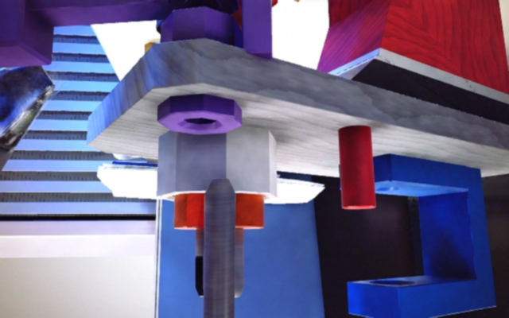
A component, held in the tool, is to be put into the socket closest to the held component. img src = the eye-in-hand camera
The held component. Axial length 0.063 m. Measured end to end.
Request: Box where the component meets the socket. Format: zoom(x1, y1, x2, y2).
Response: zoom(90, 70, 330, 310)
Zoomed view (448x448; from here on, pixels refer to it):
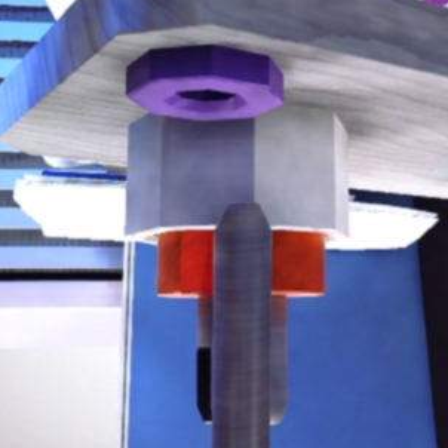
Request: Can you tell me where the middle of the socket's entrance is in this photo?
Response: (205, 101)
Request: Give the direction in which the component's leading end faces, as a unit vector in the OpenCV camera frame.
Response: [0.01, -1.00, 0.03]
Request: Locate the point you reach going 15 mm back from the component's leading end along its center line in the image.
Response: (242, 326)
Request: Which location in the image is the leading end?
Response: (243, 202)
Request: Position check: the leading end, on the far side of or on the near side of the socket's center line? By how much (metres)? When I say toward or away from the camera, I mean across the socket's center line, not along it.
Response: 0.0002 m to the far side
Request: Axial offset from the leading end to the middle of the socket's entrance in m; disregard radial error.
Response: 0.0125 m
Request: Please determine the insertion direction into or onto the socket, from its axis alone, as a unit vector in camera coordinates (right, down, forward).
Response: [-0.01, -0.98, 0.20]
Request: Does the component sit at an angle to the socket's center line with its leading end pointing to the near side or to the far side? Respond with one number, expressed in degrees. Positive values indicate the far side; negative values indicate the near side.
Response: -9
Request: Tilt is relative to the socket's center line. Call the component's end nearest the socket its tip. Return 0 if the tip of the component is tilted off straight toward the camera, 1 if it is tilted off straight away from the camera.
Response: 0
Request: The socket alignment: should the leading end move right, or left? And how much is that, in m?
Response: 0.0048 m left
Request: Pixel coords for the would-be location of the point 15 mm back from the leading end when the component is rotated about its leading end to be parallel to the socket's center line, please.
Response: (242, 328)
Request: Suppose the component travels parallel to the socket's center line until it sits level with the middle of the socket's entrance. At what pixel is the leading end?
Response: (244, 102)
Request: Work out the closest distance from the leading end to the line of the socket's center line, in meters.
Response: 0.0048
